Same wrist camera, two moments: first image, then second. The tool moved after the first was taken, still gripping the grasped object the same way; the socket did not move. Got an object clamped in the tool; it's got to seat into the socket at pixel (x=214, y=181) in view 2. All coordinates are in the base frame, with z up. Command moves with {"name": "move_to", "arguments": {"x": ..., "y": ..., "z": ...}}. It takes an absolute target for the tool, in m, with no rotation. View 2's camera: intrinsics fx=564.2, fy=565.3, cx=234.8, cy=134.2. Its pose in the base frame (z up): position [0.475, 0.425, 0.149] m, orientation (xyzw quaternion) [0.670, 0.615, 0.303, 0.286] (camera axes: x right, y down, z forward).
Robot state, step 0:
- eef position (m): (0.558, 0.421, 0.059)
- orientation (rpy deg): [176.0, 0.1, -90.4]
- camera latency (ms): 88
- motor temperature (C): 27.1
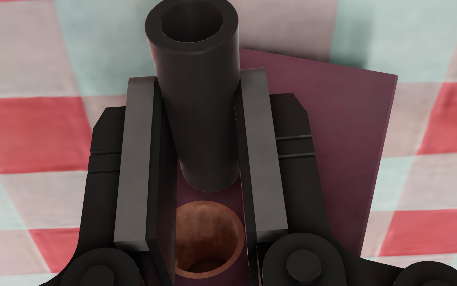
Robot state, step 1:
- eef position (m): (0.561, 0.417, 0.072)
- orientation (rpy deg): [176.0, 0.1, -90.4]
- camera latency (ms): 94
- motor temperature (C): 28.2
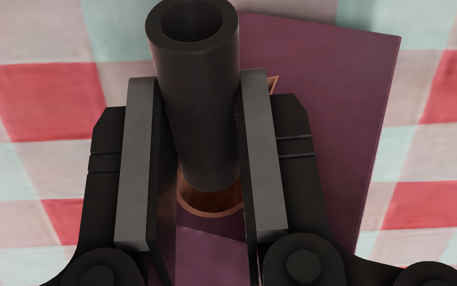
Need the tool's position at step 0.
(0.558, 0.421, 0.059)
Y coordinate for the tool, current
0.417
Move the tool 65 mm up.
{"name": "move_to", "arguments": {"x": 0.561, "y": 0.417, "z": 0.137}}
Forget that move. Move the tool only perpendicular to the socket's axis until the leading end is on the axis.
{"name": "move_to", "arguments": {"x": 0.561, "y": 0.417, "z": 0.072}}
